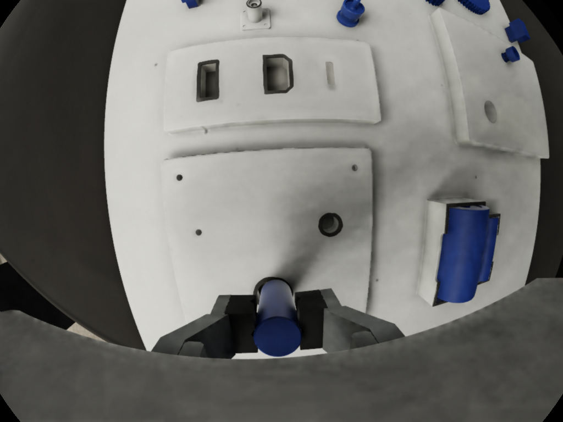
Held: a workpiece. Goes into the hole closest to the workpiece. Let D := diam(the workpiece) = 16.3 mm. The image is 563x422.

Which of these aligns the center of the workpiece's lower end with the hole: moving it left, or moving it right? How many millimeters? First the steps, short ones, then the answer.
Leading end at (276, 293), hole at (273, 294)
Gap along the axis ≈ 3.0 mm
Pushed straight in, it lands at (275, 291)
Its miss has a component of 2.7 px right
Scale that way ≈ 1.82 px/mm
Offset = 2.7 / 1.82 = 1.5 mm
Final answer: Left, 1.5 mm

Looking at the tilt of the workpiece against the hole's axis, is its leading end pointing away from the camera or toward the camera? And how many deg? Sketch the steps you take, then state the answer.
Leading end at (276, 293)
30 mm back along its center line: (277, 315)
If it were straight, that would be at (277, 327)
The difference has a component of 10.8 px toward the camera
At about 1.87 px/mm, that's 10.8 / 1.87 = 5.8 mm
Its rear end leans asin(5.8 / 30) = 11° that way, so its leading end points away from the camera
Final answer: Away, 11°
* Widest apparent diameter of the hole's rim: 32 px
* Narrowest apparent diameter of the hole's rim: 27 px
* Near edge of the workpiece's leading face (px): (275, 279)
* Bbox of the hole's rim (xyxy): [257, 280, 289, 308]
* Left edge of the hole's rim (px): (257, 295)
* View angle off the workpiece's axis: 18°
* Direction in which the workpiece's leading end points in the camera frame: [-0.04, 0.04, 1.00]
